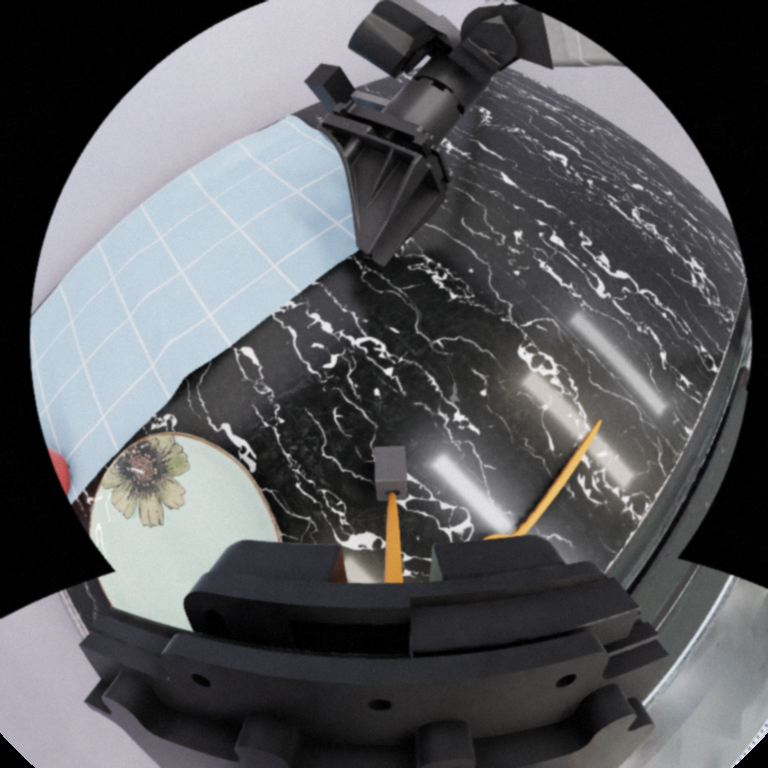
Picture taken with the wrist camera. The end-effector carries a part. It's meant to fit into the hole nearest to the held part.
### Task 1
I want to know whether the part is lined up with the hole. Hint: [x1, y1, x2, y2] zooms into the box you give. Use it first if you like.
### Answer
[350, 460, 450, 560]
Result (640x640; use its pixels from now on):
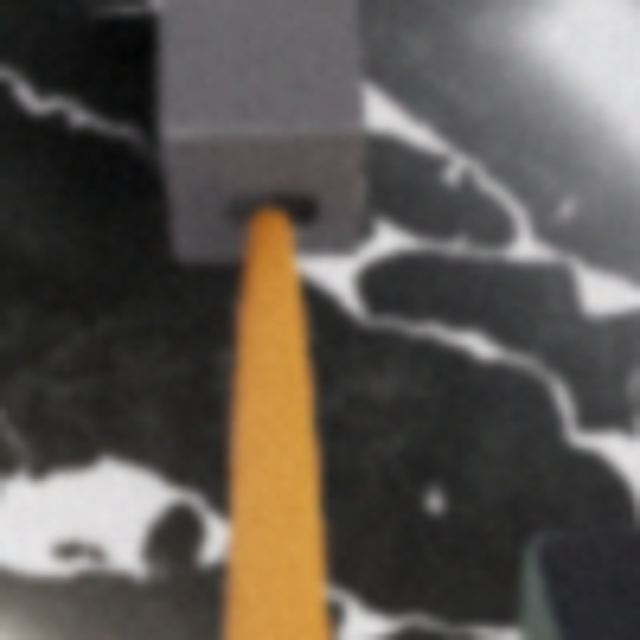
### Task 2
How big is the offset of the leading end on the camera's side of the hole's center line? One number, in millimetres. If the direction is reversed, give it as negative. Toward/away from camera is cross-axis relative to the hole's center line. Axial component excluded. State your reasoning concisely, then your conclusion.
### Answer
Leading end at (269, 214), hole at (272, 211)
Gap along the axis ≈ 0.9 mm
Pushed straight in, it lands at (269, 206)
Its miss has a component of 6.0 px closer to the camera
Scale that way ≈ 3.95 px/mm
Offset = 6.0 / 3.95 = 1.5 mm
Answer: 1.5
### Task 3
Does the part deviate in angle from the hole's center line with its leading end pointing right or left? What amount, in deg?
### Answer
1° right
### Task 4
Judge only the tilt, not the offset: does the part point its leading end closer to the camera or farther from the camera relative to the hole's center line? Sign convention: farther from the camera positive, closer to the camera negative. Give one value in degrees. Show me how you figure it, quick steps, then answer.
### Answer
If it were straight, the part would be seen about 66° from end-on
It's seen about 42° from end-on
Its rear end leans 66 - 42 = 24° closer to the camera, so its leading end points farther from the camera
Answer: 24
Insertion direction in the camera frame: [-0.02, -0.75, 0.66]
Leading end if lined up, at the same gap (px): (272, 220)
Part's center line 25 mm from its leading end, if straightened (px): (277, 445)
